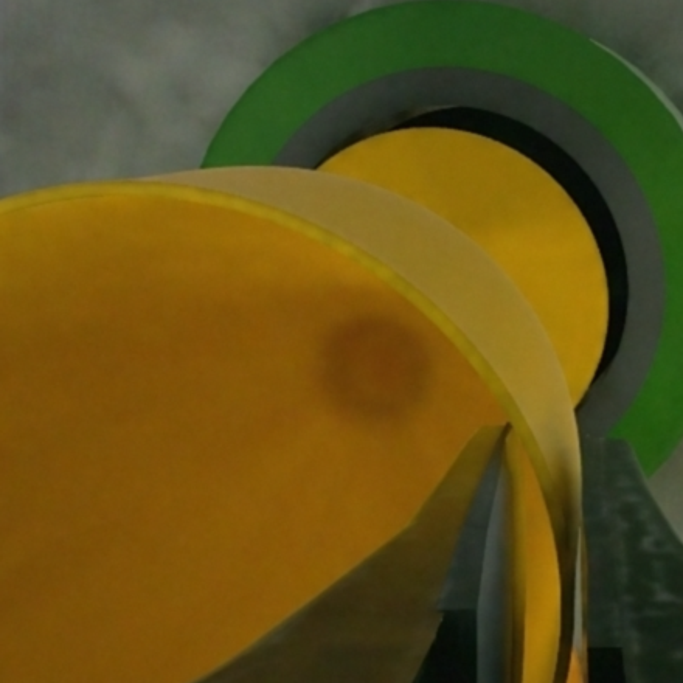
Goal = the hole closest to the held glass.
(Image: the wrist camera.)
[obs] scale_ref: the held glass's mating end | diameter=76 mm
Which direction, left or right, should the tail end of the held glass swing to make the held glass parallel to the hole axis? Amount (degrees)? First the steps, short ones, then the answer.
Leading end at (434, 304)
50 mm back along its center line: (389, 353)
If it were straight, that would be at (377, 343)
The difference has a component of 11.0 px right
At about 5.36 px/mm, that's 11.0 / 5.36 = 2.1 mm
Its tail end leans asin(2.1 / 50) = 2° that way, so its leading end points left
Answer: 2 degrees left
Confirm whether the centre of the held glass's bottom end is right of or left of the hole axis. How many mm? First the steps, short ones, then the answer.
Leading end at (434, 304), hole at (450, 288)
Gap along the axis ≈ 4.0 mm
Pushed straight in, it lands at (438, 302)
Its miss has a component of 11.6 px left
Scale that way ≈ 4.45 px/mm
Offset = 11.6 / 4.45 = 2.6 mm
Answer: 2.6 mm left
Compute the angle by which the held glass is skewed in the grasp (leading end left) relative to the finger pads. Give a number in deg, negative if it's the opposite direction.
-3
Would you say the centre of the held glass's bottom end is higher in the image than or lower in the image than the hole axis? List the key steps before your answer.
Leading end at (434, 304), hole at (450, 288)
Gap along the axis ≈ 4.0 mm
Pushed straight in, it lands at (438, 302)
Its miss has a component of 13.5 px down in the image
Scale that way ≈ 4.49 px/mm
Offset = 13.5 / 4.49 = 3.0 mm
Answer: Lower
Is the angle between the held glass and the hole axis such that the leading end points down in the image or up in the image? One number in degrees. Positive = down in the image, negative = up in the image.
-2
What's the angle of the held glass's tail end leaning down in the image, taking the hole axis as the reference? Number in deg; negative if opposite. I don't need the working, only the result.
2
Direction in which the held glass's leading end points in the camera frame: [0.05, -0.25, 0.97]
